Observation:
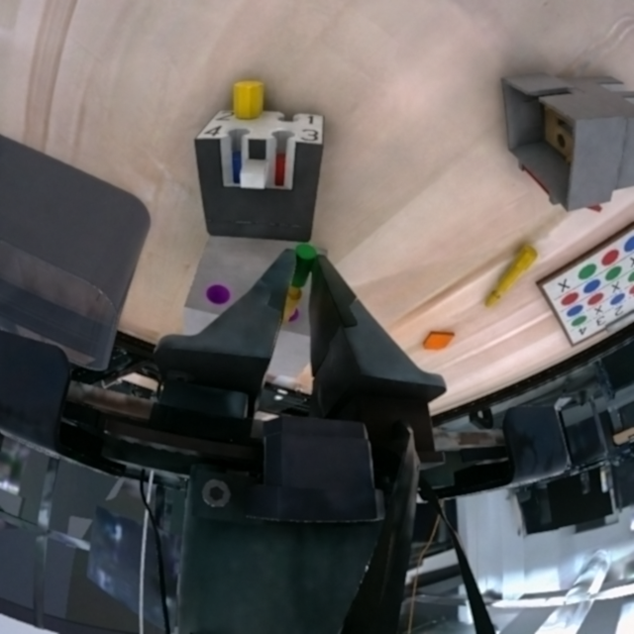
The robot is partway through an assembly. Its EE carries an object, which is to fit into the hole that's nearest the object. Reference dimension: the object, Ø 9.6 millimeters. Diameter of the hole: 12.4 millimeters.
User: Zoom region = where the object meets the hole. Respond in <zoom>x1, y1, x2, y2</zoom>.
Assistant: <zoom>220, 290, 320, 390</zoom>
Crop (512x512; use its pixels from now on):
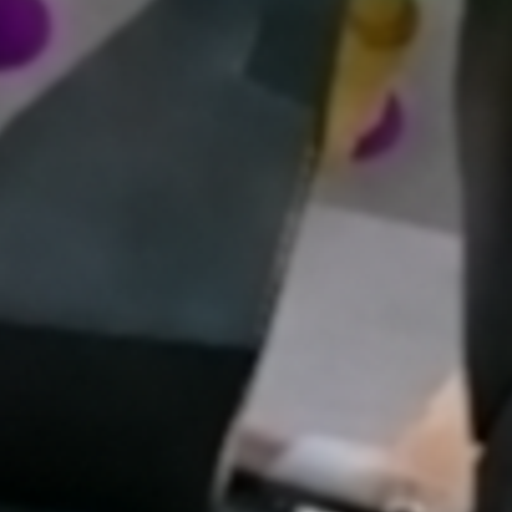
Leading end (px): [324, 167]
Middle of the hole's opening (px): [344, 108]
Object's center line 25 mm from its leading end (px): [368, 26]
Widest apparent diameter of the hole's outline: 110 px
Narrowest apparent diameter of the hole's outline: 86 px
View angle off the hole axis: 38 degrees
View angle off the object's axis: 35 degrees
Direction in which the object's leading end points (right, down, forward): [-0.25, 0.56, 0.79]
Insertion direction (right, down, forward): [-0.36, 0.53, 0.77]
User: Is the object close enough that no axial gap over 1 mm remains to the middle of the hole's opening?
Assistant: Yes
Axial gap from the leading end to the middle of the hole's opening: 0.8 mm
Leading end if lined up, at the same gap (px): [346, 103]
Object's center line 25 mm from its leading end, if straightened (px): [397, 35]
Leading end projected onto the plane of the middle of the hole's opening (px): [322, 171]
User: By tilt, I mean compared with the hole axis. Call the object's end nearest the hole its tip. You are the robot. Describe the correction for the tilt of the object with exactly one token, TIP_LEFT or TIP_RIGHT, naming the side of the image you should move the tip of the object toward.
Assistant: TIP_LEFT
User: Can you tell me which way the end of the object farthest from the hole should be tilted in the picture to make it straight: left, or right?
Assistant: Right
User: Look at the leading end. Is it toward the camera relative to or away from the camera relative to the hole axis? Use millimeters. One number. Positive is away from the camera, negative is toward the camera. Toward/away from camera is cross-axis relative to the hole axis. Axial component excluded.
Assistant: -9.2
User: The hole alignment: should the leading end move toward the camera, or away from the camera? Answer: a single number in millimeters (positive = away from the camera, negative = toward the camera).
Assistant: 9.2
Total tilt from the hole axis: 7 degrees
